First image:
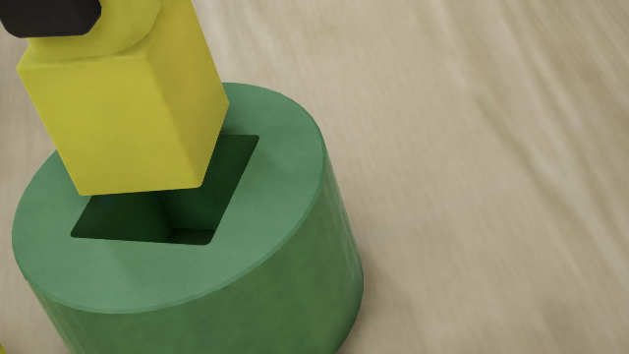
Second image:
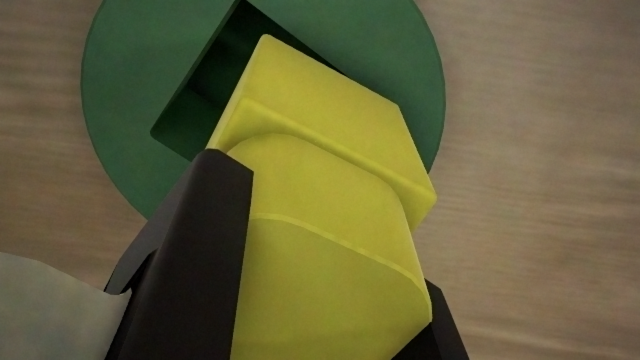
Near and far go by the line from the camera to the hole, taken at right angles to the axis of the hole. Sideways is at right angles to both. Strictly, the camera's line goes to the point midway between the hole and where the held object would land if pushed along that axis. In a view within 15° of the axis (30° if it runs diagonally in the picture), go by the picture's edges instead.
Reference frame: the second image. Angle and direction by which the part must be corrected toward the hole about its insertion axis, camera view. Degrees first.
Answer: 8° clockwise
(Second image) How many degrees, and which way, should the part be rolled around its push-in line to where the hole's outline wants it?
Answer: 8° clockwise.
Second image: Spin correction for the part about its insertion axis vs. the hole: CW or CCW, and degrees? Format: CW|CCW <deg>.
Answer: CW 8
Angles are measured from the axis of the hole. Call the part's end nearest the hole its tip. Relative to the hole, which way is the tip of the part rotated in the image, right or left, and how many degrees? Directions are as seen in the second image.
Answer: Left, 2 degrees
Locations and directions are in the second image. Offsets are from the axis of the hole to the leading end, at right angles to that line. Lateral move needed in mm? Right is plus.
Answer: -8 mm
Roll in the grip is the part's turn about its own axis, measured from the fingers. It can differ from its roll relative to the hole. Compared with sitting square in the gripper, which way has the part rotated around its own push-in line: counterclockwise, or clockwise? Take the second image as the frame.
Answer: It has rotated counterclockwise, by 8 degrees.
